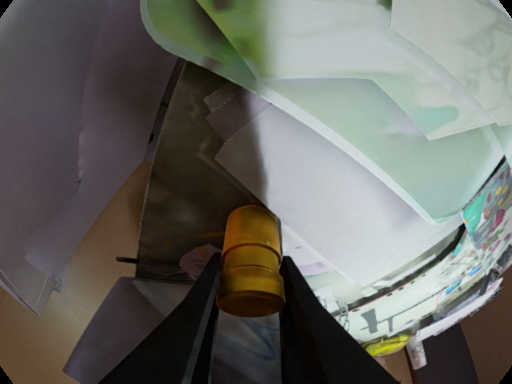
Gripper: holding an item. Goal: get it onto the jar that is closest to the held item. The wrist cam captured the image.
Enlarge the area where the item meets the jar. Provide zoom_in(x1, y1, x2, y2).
zoom_in(210, 240, 310, 340)
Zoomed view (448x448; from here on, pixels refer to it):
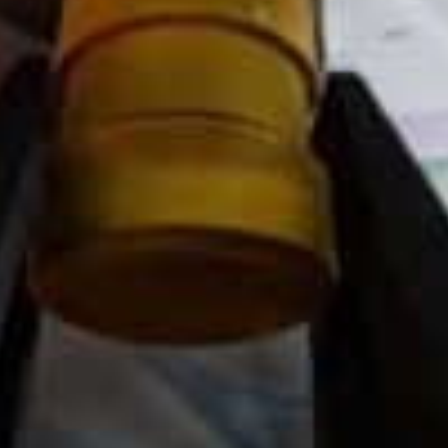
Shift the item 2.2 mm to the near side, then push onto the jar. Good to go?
Yes. It's already straight, so go ahead.
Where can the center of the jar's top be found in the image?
[184, 181]
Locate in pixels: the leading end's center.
[183, 196]
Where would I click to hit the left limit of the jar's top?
[56, 176]
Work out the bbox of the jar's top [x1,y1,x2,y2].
[57, 110, 311, 237]
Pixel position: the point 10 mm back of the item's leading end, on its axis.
[181, 286]
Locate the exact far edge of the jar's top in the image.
[183, 238]
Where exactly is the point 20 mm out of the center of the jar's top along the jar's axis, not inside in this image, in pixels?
[181, 372]
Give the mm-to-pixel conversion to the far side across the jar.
5.2
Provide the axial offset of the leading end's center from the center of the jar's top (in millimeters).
0.5 mm
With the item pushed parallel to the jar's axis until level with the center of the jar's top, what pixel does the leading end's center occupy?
[183, 192]
